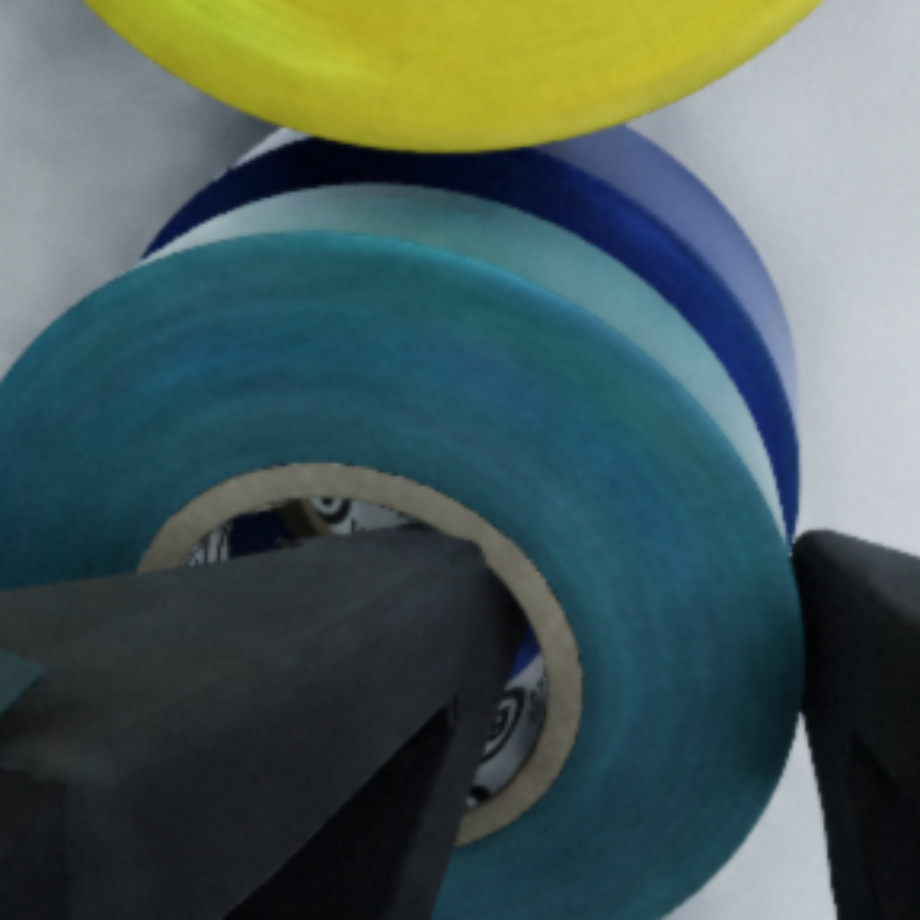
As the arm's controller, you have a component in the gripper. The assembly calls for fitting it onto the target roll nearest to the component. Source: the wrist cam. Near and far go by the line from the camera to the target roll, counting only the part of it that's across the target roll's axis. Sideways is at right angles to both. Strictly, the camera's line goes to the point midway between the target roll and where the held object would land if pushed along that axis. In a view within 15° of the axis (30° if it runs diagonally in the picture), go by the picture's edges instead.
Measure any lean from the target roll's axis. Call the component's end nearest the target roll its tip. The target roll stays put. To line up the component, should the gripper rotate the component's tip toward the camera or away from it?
Rotate the tip 10° toward the camera.
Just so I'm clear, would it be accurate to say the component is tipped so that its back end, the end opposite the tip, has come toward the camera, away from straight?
Yes
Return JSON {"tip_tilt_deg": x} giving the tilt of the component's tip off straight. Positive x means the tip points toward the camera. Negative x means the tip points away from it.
{"tip_tilt_deg": -10}
